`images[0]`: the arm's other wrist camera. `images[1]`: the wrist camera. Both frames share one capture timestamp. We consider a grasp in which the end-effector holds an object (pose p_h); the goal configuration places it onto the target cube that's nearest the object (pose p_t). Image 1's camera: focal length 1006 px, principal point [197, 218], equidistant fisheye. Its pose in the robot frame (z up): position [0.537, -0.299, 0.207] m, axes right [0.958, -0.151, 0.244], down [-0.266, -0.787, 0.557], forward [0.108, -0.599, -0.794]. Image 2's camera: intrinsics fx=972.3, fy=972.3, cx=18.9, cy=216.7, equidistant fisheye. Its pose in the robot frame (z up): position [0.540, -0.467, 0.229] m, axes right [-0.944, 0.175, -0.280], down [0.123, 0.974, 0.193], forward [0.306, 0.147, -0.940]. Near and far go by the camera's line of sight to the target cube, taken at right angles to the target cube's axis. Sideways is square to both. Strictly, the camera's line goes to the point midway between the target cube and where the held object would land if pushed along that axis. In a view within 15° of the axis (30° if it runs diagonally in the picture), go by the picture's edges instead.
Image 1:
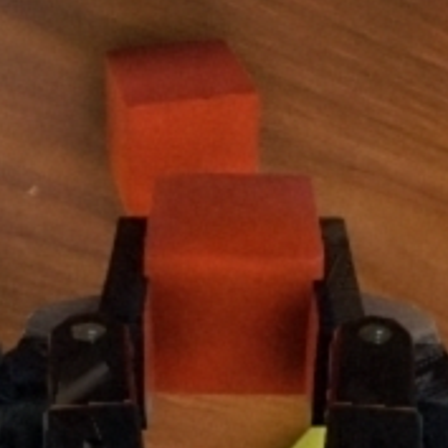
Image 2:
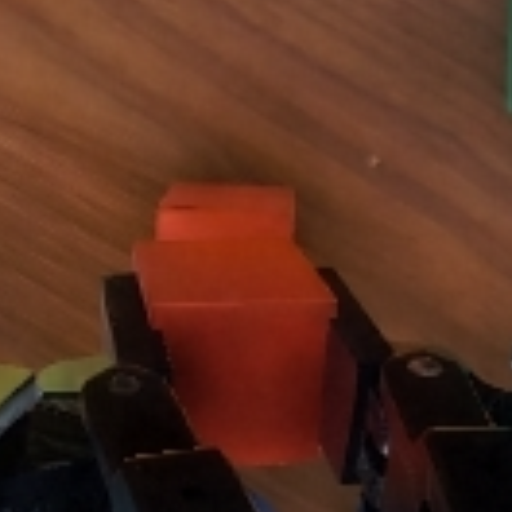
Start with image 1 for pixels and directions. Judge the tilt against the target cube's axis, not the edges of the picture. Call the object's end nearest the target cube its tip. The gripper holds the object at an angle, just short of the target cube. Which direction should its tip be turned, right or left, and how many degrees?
Left, 12.3 degrees
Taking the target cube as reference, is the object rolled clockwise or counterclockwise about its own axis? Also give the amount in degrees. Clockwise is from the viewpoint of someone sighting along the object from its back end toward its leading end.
0.5 degrees clockwise
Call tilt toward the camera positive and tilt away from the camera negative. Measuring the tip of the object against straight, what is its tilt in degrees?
-11.0°
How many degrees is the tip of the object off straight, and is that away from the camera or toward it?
11.0°, away from the camera
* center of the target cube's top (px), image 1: [194, 160]
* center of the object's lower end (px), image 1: [231, 239]
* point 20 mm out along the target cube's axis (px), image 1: [218, 212]
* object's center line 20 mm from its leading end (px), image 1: [231, 297]
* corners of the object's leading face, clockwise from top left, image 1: [154, 170], [311, 173], [302, 302], [156, 299]
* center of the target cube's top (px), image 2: [222, 277]
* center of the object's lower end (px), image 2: [209, 312]
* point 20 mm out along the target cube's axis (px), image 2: [214, 303]
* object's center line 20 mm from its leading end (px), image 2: [229, 358]
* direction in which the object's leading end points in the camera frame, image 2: [0.01, -0.29, 0.96]
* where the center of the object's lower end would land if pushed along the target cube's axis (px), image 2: [221, 274]
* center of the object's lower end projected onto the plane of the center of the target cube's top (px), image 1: [195, 163]
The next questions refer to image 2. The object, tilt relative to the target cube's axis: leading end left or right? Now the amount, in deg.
16.4 degrees left
